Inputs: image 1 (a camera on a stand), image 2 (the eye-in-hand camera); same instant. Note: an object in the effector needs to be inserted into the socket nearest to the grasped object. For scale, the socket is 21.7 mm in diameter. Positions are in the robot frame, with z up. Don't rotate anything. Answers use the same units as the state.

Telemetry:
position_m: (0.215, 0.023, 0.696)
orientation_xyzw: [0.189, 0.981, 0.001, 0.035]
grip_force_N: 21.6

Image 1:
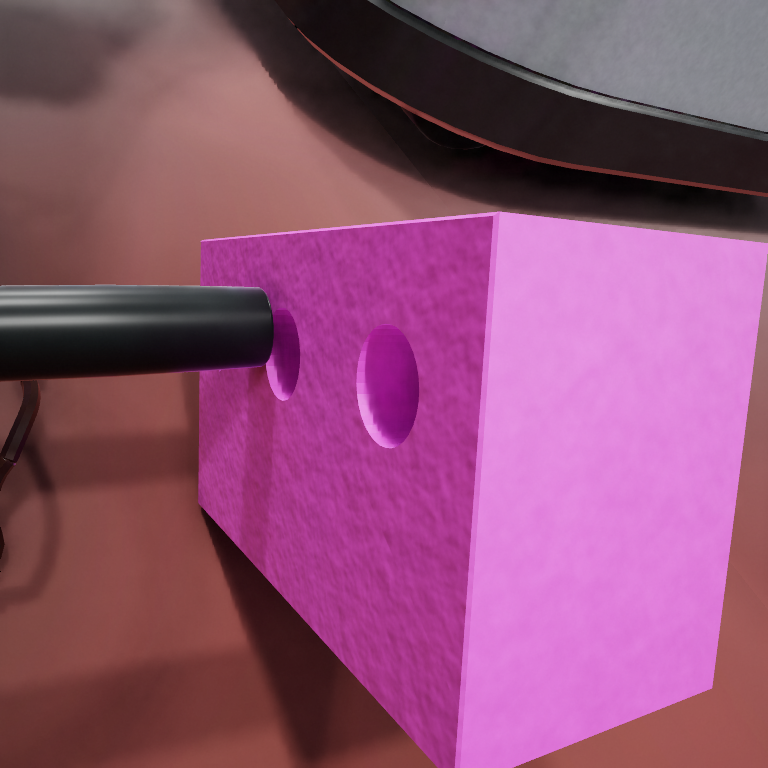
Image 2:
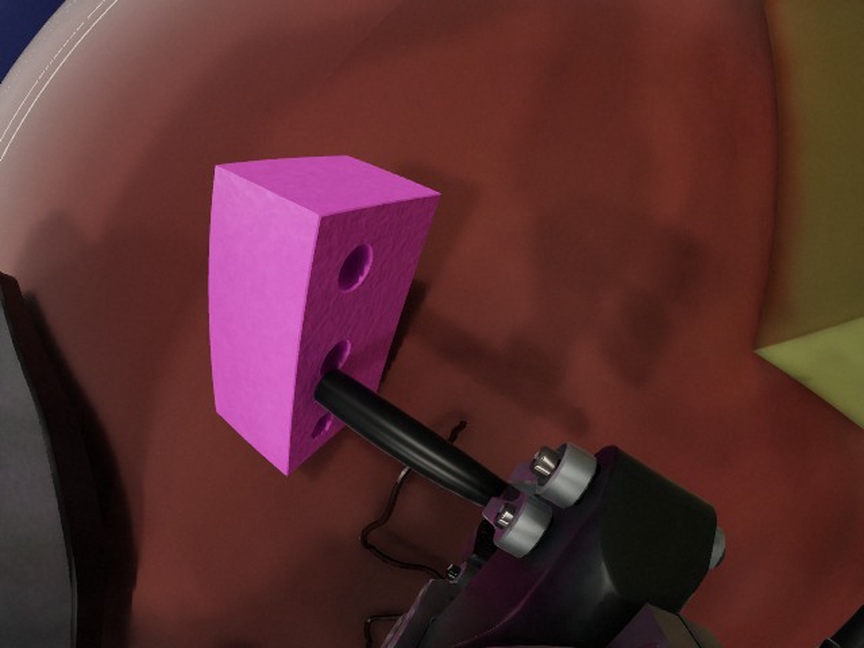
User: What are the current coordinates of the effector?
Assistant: (0.215, 0.023, 0.696)
